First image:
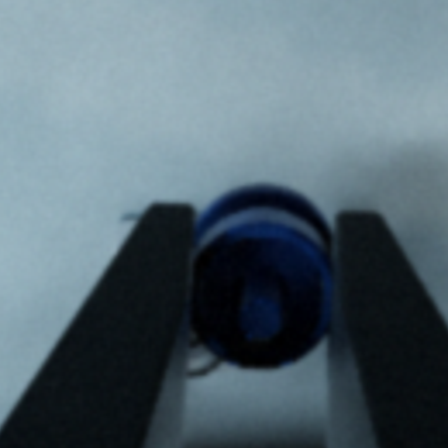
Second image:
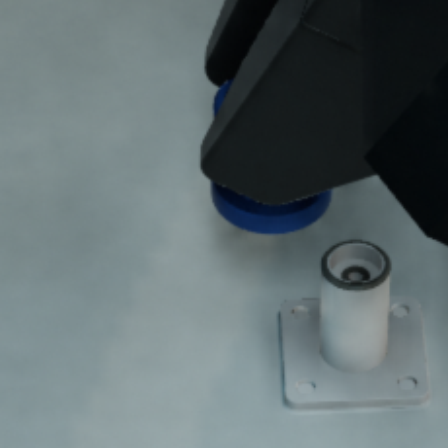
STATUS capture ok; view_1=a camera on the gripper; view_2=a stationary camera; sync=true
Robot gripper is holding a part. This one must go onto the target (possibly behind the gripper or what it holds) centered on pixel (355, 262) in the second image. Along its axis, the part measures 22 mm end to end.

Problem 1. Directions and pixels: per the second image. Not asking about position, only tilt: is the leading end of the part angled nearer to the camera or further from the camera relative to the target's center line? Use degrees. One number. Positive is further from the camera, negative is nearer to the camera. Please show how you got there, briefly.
If it were straight, the part would be seen about 46° from end-on
It's seen about 46° from end-on
Its back end leans 46 - 46 = 0°
Answer: 0
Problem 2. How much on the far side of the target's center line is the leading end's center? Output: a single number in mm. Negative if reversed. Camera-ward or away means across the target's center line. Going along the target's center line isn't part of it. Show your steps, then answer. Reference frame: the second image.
The second image: leading end at (271, 194), target at (355, 262)
The first image: leading end at (260, 254), target at (189, 338)
Let g be the gap along the axis, d the offset away from the second image's camera, and s the offset to the right in the second image
s ≈ -10.2 mm
In the second image it looks 7.9 mm out along the axis: 0.7 g + 0.71 d + 0.02 s = 7.9
In the first image it looks 5.7 mm across the axis (right is positive): 1.0 d + 0.08 s = 5.7
Solving: g = 5.0 mm, d = 6.5 mm
Answer: 6.5
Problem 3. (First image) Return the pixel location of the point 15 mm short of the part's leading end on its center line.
(261, 298)
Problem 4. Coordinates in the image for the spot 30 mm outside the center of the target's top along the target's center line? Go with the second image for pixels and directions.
(361, 76)
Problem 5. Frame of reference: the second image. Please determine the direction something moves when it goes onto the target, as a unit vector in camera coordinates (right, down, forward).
[-0.11, 0.71, 0.70]
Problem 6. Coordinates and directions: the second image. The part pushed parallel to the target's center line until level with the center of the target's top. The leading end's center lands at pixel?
(271, 223)
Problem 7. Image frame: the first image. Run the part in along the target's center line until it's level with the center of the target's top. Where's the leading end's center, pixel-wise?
(260, 242)
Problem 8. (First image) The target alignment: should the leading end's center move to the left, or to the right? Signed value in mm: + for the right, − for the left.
-6.4
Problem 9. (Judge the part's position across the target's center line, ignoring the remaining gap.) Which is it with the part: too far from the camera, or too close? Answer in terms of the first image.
Too close to the camera, 10.3 mm.
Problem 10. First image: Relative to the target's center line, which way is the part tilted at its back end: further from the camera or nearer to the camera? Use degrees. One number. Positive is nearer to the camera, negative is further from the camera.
0
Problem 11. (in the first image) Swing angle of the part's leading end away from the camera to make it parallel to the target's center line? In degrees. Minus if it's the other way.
0
